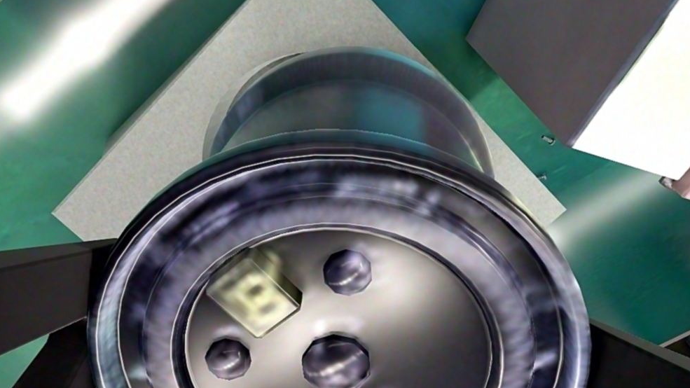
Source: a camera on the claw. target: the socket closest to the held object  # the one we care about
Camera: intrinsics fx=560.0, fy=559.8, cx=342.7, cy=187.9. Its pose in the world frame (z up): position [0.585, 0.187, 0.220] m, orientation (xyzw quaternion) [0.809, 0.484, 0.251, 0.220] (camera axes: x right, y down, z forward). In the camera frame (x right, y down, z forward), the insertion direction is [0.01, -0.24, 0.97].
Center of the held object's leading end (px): (350, 182)
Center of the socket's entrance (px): (313, 166)
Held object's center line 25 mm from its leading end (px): (346, 226)
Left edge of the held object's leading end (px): (216, 180)
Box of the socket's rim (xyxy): [202, 52, 425, 270]
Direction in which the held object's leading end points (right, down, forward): [0.04, -0.40, 0.91]
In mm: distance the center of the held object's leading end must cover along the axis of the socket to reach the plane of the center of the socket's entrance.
Unclear when looking along the axis: probably 26 to 45 mm. A look from the side would settle it.
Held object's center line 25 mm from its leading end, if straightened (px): (350, 208)
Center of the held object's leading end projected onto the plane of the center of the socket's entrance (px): (349, 158)
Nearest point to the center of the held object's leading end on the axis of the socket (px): (306, 192)
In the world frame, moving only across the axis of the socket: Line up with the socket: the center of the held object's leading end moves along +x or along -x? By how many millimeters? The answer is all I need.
2 mm -x
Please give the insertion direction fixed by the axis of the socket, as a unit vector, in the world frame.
[0.44, 0.00, -0.90]
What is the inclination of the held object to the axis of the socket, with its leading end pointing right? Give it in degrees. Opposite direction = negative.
+2
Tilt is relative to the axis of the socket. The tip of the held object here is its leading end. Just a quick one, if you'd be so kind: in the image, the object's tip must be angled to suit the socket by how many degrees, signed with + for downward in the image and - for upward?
+10°
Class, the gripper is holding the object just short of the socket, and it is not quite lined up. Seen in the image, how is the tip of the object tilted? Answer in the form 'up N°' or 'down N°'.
up 10°
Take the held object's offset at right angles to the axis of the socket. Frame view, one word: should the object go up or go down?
down
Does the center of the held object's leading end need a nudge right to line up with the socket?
No
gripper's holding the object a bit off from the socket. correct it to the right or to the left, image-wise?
to the left
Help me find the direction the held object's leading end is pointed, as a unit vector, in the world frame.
[0.31, 0.11, -0.94]
